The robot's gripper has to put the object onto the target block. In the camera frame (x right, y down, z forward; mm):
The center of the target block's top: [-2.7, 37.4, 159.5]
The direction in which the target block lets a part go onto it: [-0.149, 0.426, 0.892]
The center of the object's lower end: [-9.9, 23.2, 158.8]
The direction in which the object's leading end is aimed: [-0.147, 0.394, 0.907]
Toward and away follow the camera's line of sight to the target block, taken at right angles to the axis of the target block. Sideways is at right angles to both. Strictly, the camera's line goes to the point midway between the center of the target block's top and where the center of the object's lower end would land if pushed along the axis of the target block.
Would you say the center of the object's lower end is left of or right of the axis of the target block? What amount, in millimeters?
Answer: left, 12.4 mm

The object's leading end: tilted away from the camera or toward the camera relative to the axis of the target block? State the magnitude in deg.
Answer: away, 2°

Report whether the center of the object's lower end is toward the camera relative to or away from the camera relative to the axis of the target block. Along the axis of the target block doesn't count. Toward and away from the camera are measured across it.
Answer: away
